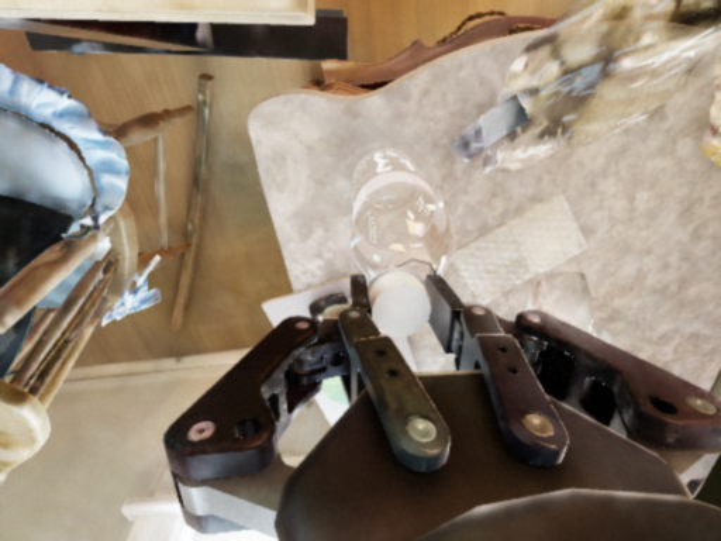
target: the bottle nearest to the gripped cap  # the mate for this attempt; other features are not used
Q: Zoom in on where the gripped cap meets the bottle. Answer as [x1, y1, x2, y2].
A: [300, 190, 460, 350]
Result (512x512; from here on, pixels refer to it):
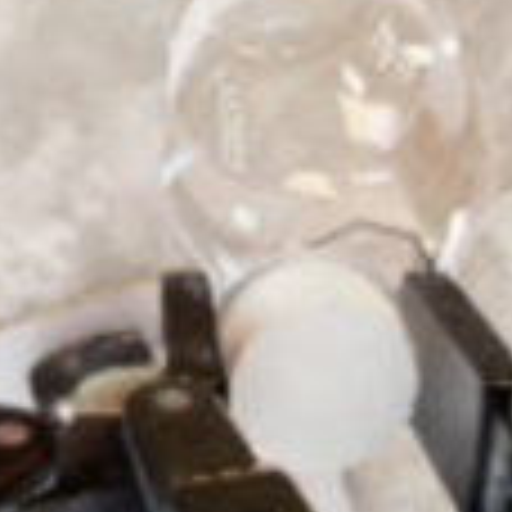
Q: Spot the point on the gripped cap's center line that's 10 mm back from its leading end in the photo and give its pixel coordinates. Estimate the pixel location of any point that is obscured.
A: (316, 371)
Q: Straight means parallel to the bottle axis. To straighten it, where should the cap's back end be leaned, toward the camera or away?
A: It should be leaned away from the camera.
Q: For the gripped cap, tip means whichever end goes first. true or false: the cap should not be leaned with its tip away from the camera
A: true
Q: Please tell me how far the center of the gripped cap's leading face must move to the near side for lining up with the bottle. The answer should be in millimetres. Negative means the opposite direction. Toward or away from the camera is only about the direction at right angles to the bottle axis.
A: 3.7
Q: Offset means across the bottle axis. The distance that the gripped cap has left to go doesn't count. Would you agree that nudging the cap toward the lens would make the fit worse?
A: No
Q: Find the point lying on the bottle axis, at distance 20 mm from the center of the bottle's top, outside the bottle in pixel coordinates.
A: (384, 362)
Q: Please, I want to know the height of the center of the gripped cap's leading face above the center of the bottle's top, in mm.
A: 5.1
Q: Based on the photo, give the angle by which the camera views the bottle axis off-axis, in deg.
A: 32
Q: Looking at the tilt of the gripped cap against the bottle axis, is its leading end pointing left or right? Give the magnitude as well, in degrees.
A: 5 degrees left
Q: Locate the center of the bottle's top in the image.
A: (363, 288)
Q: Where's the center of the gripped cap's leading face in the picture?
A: (305, 341)
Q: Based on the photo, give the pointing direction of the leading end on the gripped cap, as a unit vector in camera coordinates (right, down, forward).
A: [-0.07, -0.37, 0.93]
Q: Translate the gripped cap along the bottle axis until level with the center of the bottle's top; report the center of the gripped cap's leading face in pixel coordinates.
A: (301, 323)
